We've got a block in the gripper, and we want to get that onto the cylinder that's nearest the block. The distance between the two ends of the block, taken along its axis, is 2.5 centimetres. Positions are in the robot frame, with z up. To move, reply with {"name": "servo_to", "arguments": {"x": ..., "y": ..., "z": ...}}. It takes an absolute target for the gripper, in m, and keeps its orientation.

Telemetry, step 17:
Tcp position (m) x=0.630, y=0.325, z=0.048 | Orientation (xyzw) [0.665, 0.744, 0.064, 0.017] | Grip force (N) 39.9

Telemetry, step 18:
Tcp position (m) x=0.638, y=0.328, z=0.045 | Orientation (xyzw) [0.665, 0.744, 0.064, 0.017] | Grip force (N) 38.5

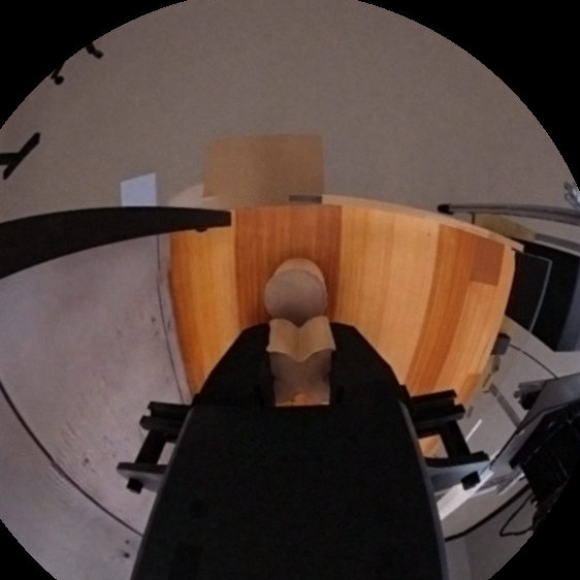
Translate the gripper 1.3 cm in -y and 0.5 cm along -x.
{"name": "servo_to", "arguments": {"x": 0.633, "y": 0.315, "z": 0.045}}
